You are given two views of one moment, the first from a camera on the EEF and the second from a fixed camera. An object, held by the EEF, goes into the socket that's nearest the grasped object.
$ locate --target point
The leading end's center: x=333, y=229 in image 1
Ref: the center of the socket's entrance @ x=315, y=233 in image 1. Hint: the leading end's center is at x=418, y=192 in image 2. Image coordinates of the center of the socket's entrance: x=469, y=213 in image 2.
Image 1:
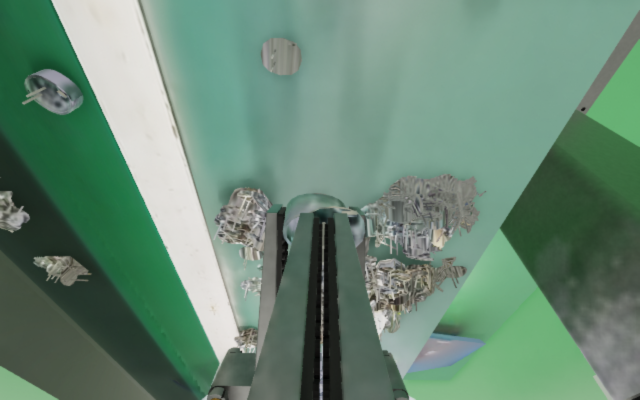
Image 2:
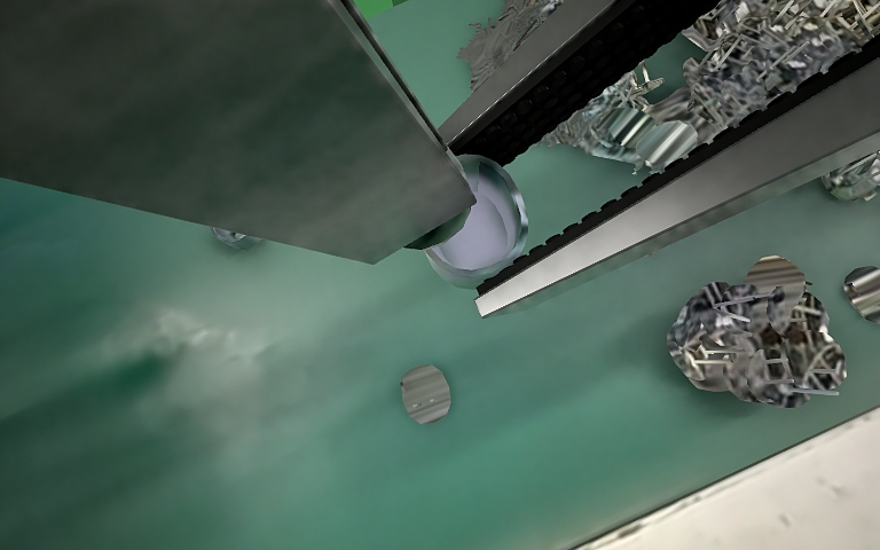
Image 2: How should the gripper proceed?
Swing the object's rear end 12.6 degrees to the right and 4.8 degrees further from the camera, pivoting on its leading end. Move the object 9.2 mm to the right and 4.6 mm nearer to the camera. Then guide it straight in.
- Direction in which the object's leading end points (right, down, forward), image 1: [0.02, -0.45, 0.89]
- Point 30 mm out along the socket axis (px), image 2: x=463, y=128
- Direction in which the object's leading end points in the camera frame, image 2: [0.29, 0.13, 0.95]
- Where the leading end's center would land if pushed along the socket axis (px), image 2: x=421, y=202
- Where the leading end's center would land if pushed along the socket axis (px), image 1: x=332, y=220
